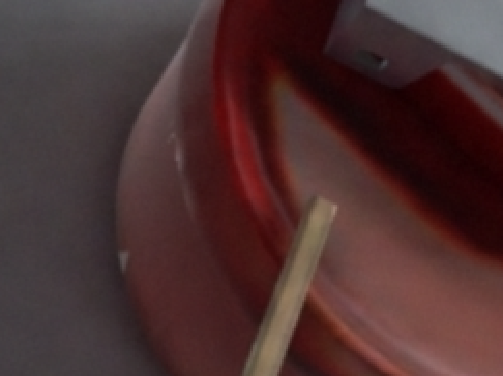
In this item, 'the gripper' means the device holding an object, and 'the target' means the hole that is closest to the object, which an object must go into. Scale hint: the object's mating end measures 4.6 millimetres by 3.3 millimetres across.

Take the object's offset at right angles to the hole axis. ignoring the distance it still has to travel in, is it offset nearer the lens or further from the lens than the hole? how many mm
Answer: nearer the lens, 1.8 mm

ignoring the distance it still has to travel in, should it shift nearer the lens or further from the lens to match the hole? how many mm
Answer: further from the lens, 1.8 mm

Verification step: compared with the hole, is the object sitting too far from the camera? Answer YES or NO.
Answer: NO

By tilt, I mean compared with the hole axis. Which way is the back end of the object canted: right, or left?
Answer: It's canted left.

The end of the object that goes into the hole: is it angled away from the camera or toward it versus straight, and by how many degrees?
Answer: Away from the camera, 5°

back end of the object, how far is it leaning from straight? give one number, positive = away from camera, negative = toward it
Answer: -5°
